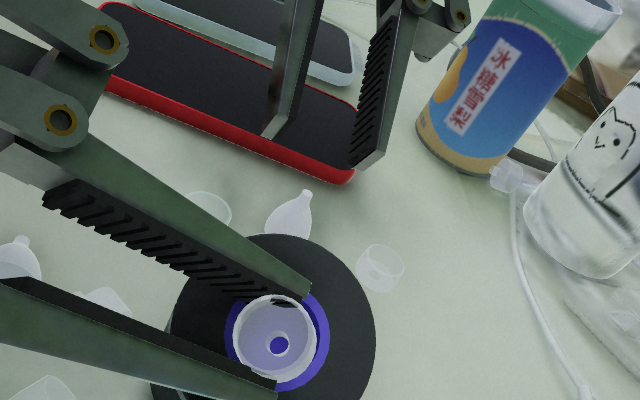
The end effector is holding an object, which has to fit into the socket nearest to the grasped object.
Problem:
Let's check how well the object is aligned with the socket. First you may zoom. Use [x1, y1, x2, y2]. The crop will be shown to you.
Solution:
[180, 240, 340, 400]
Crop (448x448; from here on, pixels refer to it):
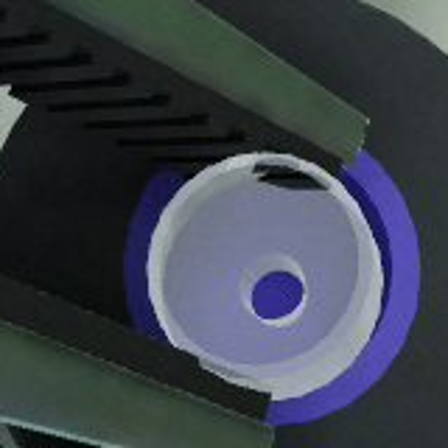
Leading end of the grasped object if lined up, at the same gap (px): (299, 254)
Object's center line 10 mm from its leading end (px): (267, 277)
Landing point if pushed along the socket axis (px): (256, 306)
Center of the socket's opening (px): (275, 265)
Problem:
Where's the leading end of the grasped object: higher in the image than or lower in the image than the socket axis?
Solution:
Lower
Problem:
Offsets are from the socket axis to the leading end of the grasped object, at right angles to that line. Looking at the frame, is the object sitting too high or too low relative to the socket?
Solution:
Too low
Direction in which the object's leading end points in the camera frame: [0.03, 0.41, 0.91]
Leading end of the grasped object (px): (278, 298)
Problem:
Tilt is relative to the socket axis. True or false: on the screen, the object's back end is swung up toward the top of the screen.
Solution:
True
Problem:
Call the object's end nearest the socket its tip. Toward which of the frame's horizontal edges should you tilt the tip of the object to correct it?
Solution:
Toward the top edge
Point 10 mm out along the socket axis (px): (299, 254)
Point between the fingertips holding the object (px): (224, 275)
